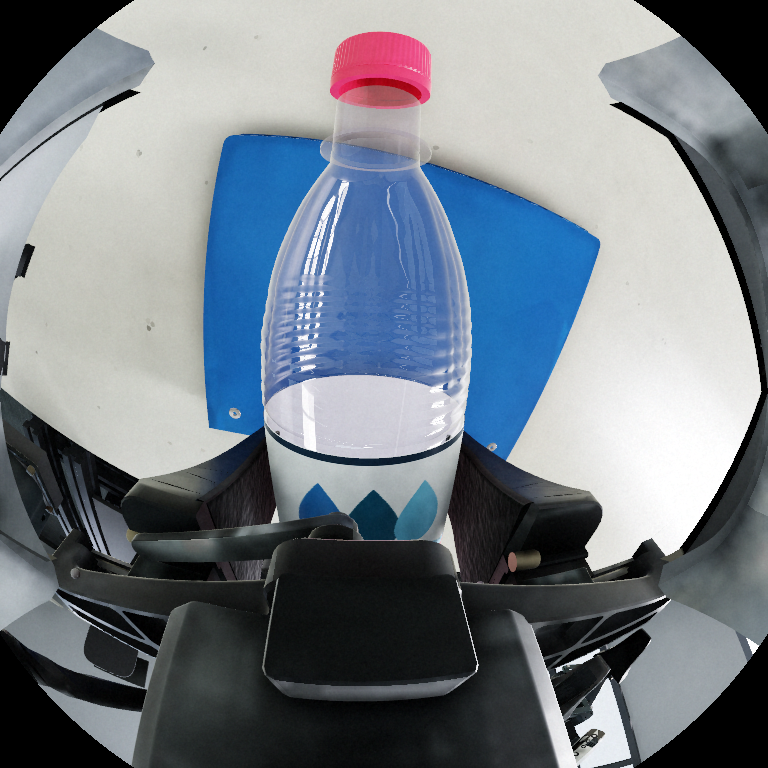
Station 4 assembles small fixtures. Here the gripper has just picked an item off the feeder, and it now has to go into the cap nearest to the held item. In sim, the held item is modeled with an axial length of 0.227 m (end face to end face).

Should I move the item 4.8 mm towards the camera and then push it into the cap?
Not yet. That move goes the wrong way. Swing the item's tail end 10.7 deg away from the camera, pivoting on its leading end. Shift the item 4.8 mm away from the camera. Then slide it straight in.

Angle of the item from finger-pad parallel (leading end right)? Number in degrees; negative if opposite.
0.3

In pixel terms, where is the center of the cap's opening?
(380, 93)

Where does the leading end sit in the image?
(378, 106)

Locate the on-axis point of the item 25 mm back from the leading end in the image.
(374, 176)

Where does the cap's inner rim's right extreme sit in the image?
(421, 97)

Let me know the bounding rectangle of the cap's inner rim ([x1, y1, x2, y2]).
[338, 77, 421, 106]

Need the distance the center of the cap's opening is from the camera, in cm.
11.4 cm

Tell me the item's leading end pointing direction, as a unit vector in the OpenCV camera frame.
[0.05, -0.95, -0.32]

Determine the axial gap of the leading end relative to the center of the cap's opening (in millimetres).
7.0 mm

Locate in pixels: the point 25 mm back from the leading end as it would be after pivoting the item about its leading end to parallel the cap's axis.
(373, 180)

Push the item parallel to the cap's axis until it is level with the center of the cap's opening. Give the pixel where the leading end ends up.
(380, 88)
